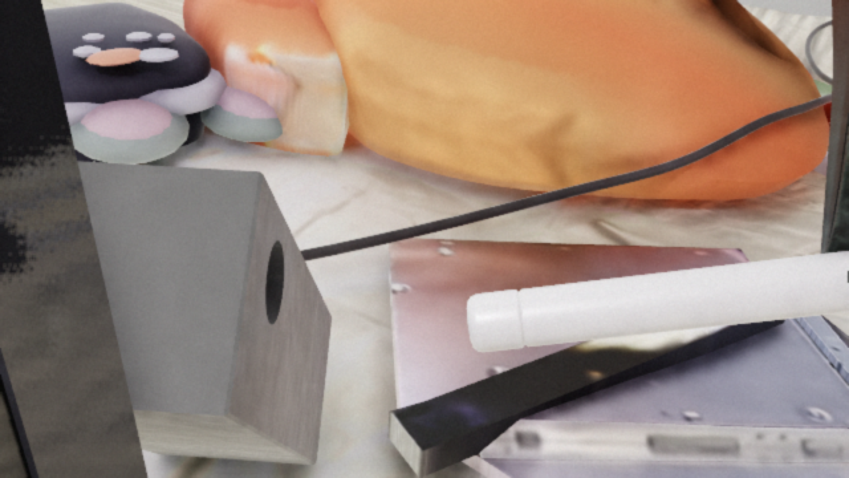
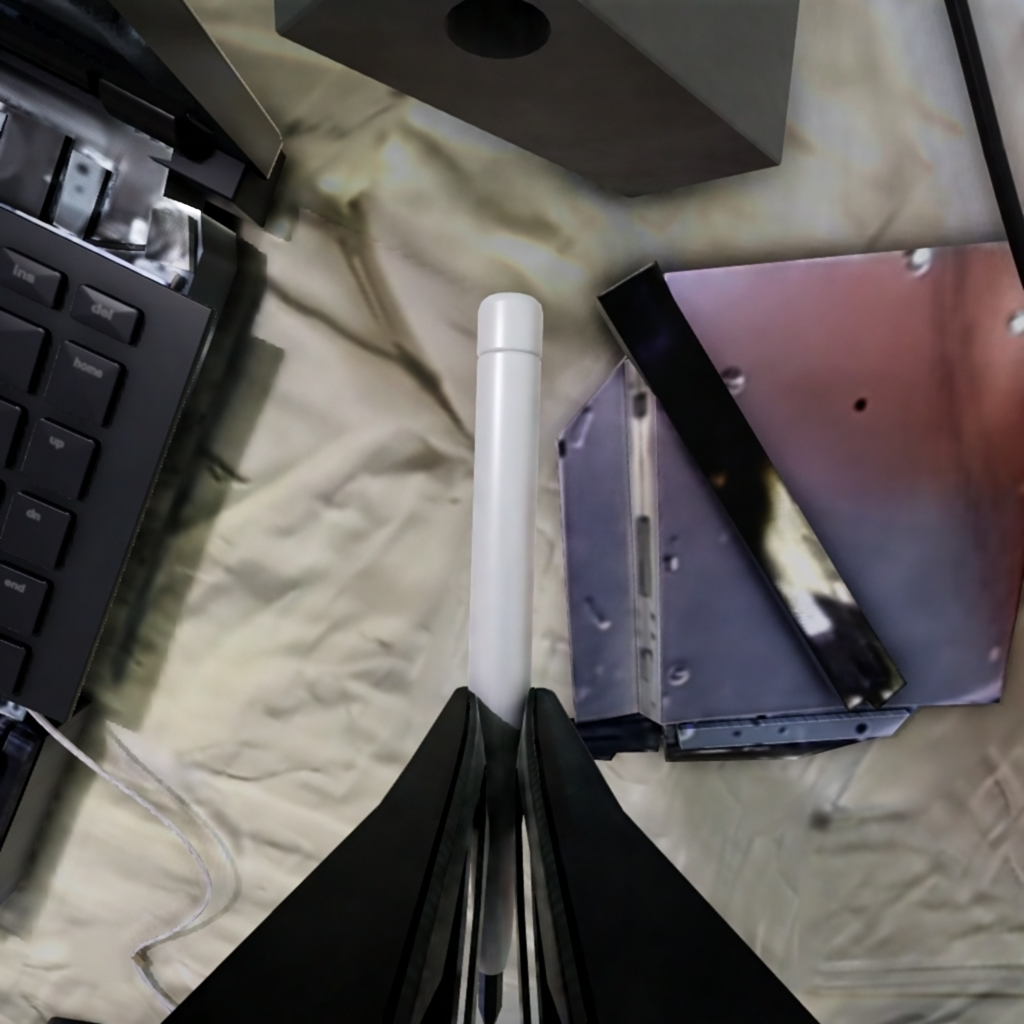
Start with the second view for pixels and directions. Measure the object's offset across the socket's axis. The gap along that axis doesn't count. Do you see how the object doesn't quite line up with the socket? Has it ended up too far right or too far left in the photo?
It's ended up too far right.
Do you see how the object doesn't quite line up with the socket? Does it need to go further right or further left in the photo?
It needs to go further left.
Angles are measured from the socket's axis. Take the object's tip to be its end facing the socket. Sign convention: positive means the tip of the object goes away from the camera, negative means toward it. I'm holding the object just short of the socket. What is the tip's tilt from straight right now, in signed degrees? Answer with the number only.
12
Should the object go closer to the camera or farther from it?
Closer
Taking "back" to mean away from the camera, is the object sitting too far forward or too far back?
too far back
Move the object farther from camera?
No
